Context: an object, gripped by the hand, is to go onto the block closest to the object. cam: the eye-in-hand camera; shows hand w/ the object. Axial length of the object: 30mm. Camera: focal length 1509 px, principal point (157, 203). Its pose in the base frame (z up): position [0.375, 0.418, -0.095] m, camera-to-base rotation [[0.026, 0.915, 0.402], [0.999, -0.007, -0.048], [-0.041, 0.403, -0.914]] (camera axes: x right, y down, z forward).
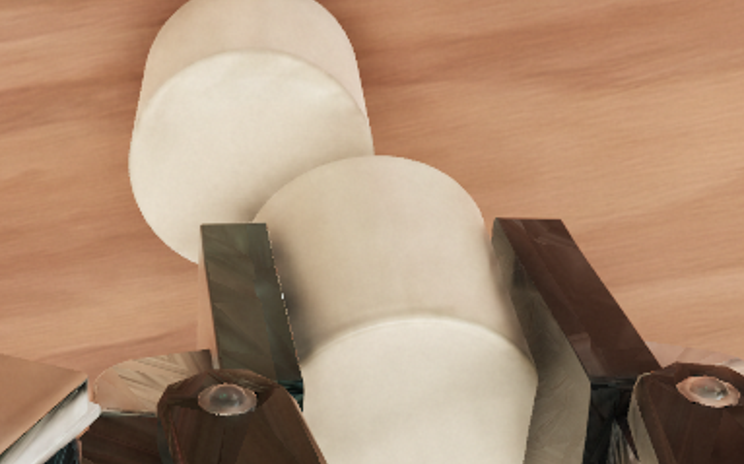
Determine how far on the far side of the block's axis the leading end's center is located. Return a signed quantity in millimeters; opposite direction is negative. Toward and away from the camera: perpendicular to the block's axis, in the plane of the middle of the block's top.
12

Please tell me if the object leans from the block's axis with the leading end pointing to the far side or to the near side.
near side

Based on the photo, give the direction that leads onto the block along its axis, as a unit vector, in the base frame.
[0.00, 0.00, -1.00]

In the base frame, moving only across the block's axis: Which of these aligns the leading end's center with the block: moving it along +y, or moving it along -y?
-y

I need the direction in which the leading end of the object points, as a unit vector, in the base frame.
[-0.17, -0.06, -0.98]

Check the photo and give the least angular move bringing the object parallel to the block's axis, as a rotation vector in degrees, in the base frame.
[4, -10, 0]

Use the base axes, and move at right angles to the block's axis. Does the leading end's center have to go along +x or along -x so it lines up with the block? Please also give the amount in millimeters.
-x, 10 mm

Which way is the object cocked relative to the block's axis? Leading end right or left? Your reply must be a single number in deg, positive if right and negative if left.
-2

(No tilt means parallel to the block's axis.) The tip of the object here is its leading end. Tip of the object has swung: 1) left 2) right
1

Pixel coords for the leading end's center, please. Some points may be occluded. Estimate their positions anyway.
(363, 256)

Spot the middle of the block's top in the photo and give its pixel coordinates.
(251, 168)

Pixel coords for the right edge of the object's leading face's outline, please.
(486, 238)

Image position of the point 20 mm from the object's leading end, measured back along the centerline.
(389, 365)

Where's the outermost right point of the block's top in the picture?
(375, 152)

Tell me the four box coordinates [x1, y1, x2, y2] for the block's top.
[129, 50, 374, 277]

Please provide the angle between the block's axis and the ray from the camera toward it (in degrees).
22°

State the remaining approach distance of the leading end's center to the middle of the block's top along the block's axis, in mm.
3 mm

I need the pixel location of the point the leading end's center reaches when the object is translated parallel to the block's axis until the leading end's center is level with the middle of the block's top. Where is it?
(361, 245)

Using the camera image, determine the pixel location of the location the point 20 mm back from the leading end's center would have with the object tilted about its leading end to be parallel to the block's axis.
(379, 338)
